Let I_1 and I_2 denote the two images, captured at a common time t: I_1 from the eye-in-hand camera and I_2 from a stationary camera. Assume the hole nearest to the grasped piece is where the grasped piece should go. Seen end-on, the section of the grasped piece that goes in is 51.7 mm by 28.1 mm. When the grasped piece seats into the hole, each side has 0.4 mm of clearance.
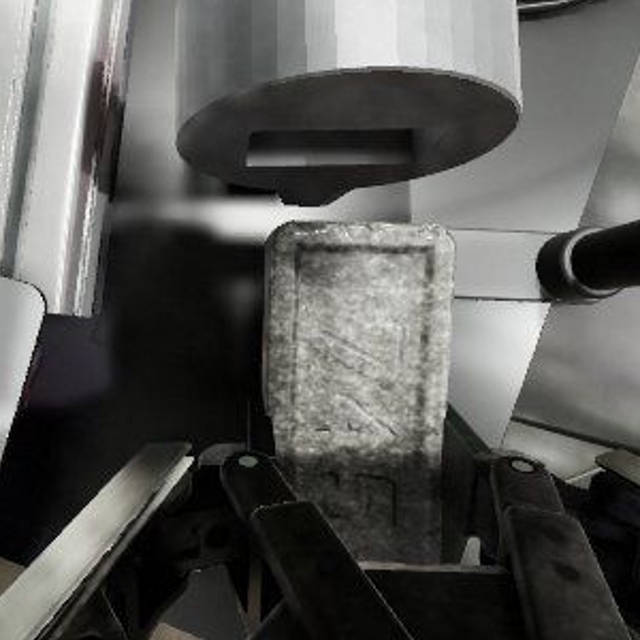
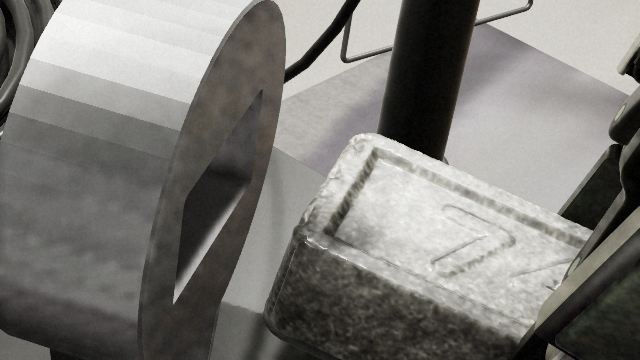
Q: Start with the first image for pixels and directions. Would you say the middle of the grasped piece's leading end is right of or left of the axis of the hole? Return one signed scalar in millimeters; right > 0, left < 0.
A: 4

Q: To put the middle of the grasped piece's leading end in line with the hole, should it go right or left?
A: Left

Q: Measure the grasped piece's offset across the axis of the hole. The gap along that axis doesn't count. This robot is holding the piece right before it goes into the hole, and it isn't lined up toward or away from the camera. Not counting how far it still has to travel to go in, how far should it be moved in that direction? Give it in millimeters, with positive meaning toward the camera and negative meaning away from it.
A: +6 mm

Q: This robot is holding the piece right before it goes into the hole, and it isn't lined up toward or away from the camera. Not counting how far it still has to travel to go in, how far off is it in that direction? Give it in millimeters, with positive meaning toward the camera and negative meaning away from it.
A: -6 mm

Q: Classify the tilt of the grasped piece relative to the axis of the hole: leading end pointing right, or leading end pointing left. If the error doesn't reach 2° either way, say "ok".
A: Right

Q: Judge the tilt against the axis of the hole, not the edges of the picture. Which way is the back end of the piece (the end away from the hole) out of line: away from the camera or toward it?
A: Away from the camera

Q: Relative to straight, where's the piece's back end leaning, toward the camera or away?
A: It's leaning away from the camera.

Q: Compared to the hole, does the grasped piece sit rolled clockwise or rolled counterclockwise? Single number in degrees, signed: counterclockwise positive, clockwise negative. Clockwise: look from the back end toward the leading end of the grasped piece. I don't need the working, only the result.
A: 1

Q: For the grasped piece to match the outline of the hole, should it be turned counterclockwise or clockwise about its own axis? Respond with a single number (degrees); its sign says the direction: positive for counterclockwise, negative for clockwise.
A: -1
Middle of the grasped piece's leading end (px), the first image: (353, 220)
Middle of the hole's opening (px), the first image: (338, 148)
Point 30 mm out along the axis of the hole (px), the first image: (341, 253)
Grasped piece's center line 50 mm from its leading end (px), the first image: (348, 389)
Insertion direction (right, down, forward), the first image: [-0.02, -1.00, 0.07]
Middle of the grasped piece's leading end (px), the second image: (304, 220)
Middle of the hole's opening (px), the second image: (220, 190)
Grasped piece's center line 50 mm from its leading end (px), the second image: (501, 309)
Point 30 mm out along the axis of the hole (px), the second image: (343, 227)
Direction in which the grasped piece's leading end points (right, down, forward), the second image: [-0.91, -0.40, 0.10]
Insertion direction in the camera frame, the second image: [-0.95, -0.28, 0.16]
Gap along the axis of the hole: 20 mm
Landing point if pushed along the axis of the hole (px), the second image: (225, 197)
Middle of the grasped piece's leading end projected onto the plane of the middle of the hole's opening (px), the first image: (351, 154)
